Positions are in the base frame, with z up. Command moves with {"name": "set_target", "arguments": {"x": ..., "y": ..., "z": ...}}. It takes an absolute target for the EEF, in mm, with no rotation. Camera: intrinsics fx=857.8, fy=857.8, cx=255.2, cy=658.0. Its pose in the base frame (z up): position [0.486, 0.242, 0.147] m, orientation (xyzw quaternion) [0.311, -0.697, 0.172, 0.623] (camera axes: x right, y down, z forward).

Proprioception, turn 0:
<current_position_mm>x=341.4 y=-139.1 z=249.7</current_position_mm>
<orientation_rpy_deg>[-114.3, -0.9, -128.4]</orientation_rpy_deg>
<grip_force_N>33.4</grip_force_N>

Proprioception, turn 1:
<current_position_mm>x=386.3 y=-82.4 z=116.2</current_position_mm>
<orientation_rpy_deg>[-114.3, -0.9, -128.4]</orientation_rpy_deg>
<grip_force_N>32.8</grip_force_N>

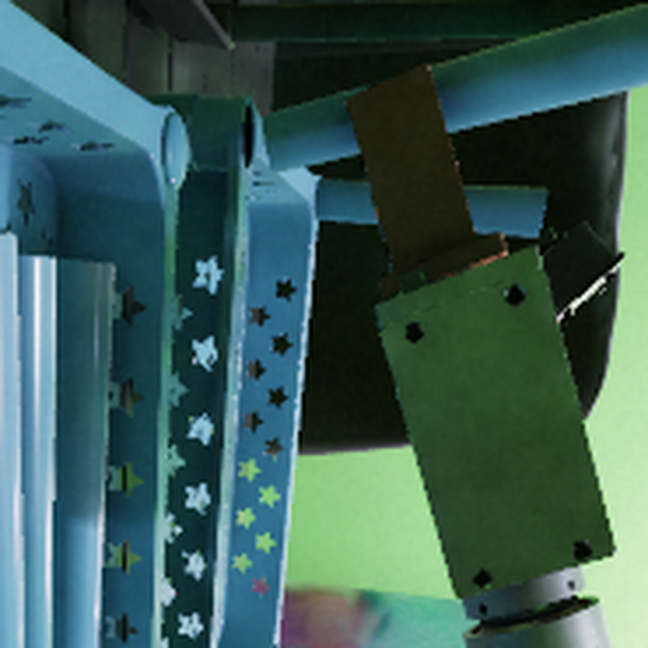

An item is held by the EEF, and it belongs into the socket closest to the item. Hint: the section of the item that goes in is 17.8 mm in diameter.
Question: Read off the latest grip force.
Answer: 32.8 N
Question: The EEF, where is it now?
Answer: x=386.3 y=-82.4 z=116.2
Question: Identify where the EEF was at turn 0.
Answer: x=341.4 y=-139.1 z=249.7
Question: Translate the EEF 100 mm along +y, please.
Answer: {"name": "set_target", "arguments": {"x": 386.3, "y": 17.6, "z": 116.2}}
